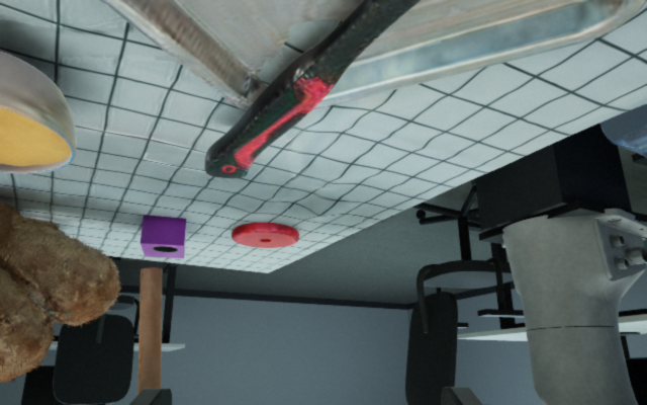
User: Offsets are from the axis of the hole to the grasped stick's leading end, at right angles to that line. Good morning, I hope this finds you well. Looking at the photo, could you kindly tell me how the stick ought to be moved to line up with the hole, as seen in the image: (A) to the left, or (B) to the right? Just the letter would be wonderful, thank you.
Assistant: B

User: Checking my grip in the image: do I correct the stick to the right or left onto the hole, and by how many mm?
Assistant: Right, 15 mm

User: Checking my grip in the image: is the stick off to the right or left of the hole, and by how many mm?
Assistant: Left, 15 mm

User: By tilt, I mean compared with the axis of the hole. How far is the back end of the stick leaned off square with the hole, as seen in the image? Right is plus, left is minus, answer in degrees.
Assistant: 5°

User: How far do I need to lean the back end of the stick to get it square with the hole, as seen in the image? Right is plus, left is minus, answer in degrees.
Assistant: -5°
